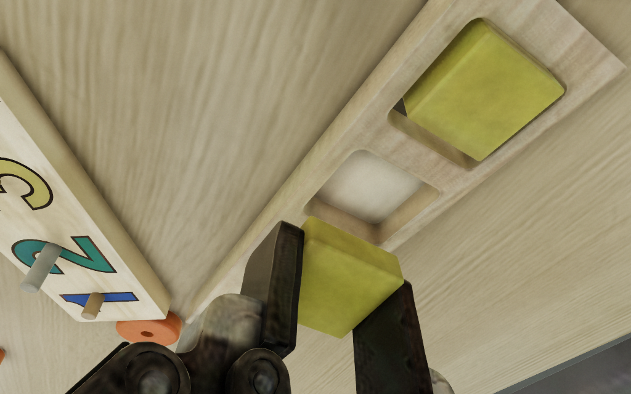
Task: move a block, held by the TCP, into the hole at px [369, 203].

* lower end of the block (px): (326, 268)
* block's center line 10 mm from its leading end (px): (328, 294)
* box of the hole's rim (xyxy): [298, 145, 445, 247]
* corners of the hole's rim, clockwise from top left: (358, 145), (445, 193), (378, 247), (298, 212)
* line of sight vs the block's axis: 47°
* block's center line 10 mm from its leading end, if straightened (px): (326, 297)
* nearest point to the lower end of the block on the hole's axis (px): (378, 281)
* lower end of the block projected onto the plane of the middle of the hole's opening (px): (326, 189)
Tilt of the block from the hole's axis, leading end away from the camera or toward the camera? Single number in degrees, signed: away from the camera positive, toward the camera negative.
8
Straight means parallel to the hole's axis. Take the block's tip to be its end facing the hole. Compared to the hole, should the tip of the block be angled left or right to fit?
Right.
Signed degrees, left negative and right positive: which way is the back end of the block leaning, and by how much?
+4°
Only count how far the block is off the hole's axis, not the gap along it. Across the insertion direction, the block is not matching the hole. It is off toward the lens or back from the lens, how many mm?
Toward the lens, 8.1 mm.
